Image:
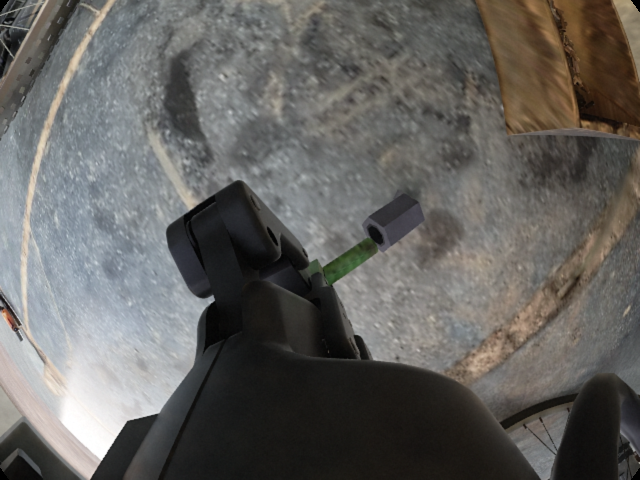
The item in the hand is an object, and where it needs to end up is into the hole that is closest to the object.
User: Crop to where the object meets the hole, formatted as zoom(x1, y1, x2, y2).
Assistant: zoom(320, 210, 420, 310)
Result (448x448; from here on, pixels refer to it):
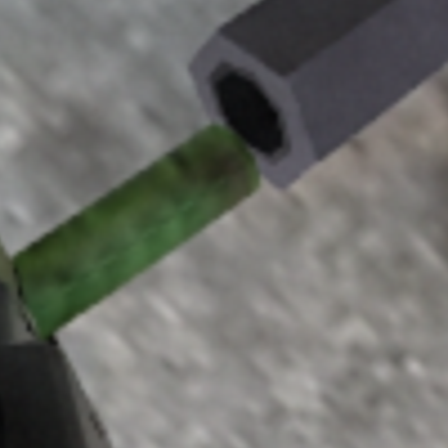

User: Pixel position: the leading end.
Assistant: (238, 154)

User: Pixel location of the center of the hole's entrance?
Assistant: (249, 113)

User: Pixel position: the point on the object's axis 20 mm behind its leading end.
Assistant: (132, 227)

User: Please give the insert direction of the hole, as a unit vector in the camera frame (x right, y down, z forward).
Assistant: [0.80, -0.51, 0.32]

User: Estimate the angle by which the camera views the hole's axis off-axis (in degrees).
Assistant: 61

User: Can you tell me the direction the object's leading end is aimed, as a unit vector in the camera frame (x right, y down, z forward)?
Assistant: [0.82, -0.52, 0.24]

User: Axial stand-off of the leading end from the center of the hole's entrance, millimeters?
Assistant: 5.6 mm

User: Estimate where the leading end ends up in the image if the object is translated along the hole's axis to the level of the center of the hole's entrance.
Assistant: (264, 135)

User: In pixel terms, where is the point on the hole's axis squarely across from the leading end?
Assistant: (222, 132)

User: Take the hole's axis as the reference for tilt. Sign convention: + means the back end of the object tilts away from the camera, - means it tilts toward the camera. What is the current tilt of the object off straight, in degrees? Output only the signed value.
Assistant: +5
